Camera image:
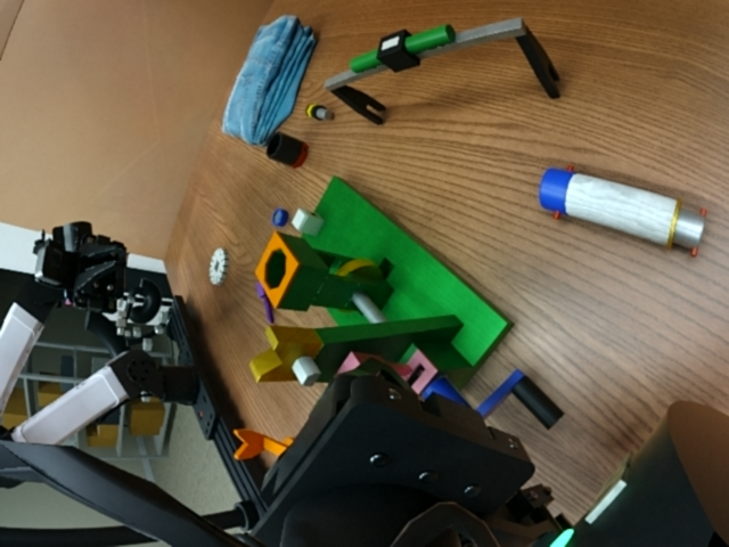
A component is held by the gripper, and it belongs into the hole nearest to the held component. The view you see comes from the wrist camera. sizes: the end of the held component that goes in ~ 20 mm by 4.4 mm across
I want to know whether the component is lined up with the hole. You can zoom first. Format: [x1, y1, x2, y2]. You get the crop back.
[370, 310, 490, 430]
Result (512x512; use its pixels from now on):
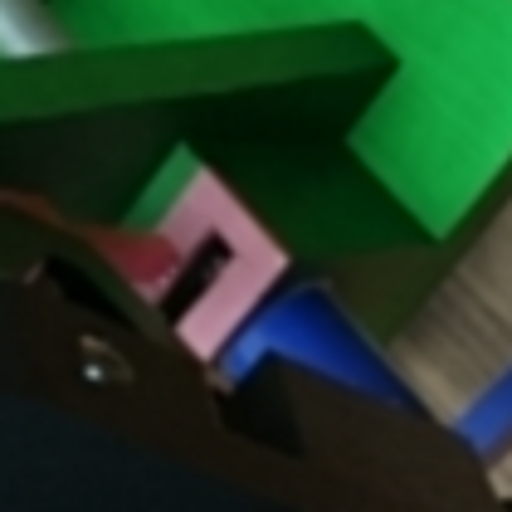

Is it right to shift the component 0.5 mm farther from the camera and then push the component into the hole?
Not yet. Swing the component's back end 7.4° down in the image and 2.3° closer to the camera, pivoting on its leading end. Then make that move, and guide it straight in.
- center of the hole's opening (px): [184, 289]
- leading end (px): [142, 295]
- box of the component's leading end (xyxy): [98, 237, 187, 351]
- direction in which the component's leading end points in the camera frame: [0.73, 0.26, 0.63]
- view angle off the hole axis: 36.7°
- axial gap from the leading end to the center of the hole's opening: 10.9 mm
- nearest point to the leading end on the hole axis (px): [139, 294]
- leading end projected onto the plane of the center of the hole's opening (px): [187, 290]
